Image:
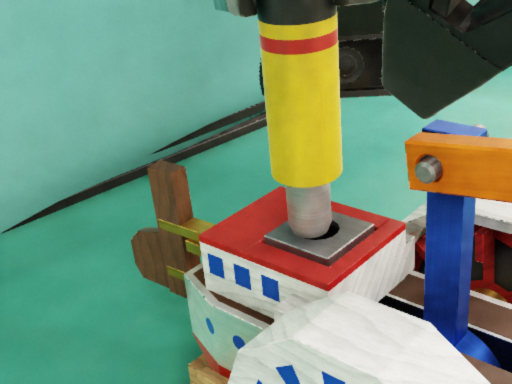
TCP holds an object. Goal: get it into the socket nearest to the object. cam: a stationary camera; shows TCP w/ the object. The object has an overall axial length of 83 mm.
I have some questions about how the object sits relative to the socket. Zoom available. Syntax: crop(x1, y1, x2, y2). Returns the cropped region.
crop(220, 80, 420, 280)
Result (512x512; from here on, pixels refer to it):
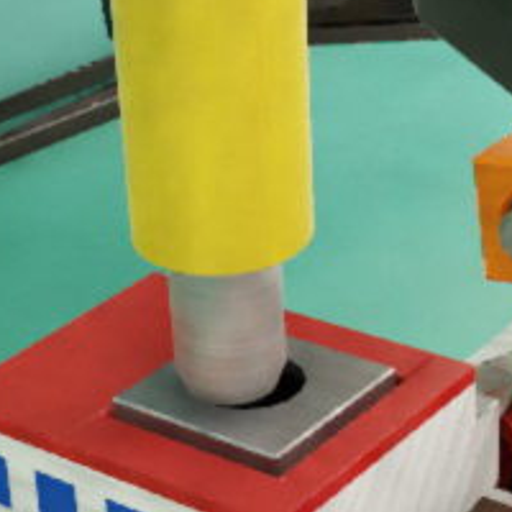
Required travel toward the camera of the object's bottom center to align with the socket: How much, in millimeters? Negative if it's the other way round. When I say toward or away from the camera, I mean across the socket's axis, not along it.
-2.2
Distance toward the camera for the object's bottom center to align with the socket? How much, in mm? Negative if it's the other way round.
-2.2
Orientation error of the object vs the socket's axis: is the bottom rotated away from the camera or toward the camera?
Away
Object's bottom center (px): (231, 380)
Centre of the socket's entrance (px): (247, 380)
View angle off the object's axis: 58°
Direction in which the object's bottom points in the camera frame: [0.09, 0.87, 0.48]
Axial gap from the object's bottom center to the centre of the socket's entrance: 1.3 mm
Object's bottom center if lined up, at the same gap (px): (247, 371)
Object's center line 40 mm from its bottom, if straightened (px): (213, 82)
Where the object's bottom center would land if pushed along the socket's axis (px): (232, 389)
